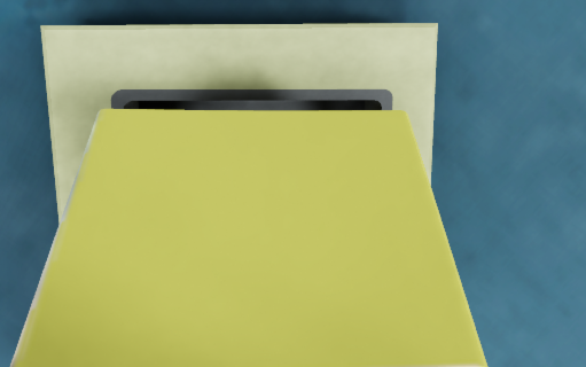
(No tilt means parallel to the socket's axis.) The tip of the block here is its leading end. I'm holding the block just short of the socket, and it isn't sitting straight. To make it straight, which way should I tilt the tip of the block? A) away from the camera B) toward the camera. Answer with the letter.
A
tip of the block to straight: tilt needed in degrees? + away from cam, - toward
+28°
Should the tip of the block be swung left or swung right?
It should be swung left.
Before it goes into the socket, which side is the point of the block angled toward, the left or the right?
It's angled toward the right.
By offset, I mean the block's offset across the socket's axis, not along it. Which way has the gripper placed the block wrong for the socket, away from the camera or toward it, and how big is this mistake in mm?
Toward the camera, 7.7 mm.
